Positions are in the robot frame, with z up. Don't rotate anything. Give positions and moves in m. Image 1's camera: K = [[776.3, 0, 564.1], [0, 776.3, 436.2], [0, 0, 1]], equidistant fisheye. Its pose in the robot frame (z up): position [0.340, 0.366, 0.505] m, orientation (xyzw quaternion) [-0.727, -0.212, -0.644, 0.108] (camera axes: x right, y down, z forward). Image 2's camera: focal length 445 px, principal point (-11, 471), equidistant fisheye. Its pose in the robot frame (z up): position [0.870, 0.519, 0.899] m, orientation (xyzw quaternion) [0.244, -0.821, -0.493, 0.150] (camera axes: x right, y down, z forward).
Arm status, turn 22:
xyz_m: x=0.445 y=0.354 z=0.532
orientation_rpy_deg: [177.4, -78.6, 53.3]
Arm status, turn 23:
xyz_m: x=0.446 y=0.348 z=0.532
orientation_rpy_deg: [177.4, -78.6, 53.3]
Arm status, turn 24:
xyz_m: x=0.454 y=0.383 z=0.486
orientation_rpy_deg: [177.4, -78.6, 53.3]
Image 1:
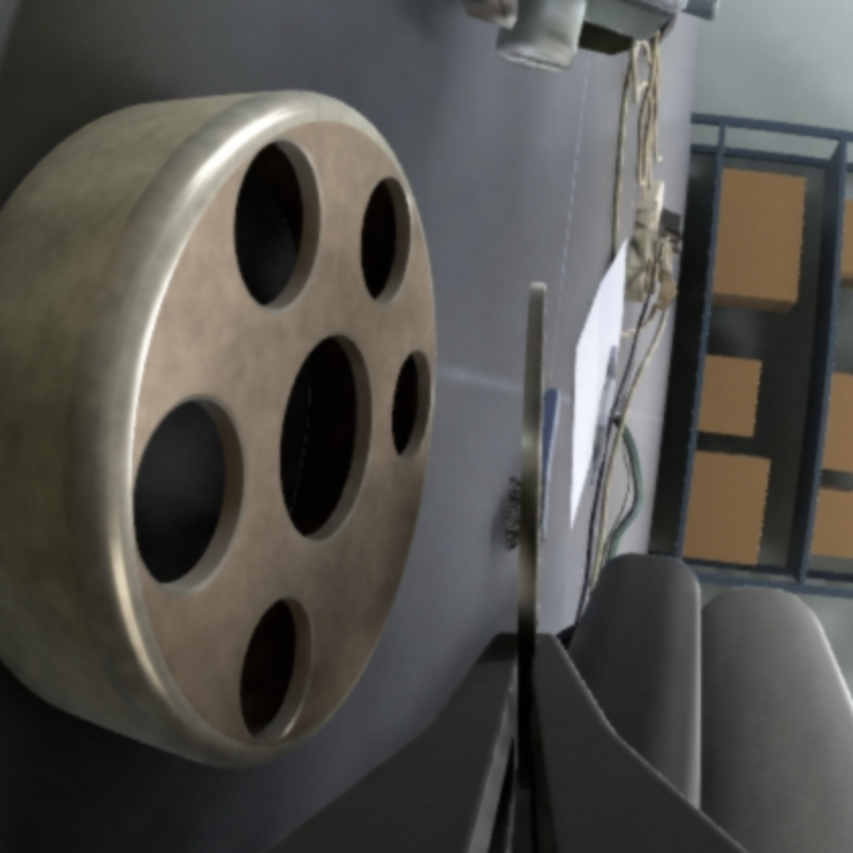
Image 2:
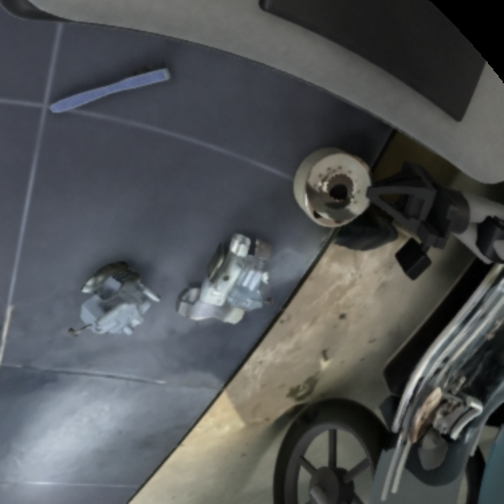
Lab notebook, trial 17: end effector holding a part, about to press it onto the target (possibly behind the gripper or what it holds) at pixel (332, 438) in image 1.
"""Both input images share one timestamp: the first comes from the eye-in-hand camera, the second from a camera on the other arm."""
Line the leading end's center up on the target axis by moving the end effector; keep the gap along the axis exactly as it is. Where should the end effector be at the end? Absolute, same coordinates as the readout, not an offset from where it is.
x=0.421 y=0.383 z=0.486
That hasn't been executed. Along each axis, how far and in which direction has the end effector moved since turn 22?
x=0.009 y=0.029 z=-0.046
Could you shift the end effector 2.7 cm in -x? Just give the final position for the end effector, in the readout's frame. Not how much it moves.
x=0.427 y=0.383 z=0.486
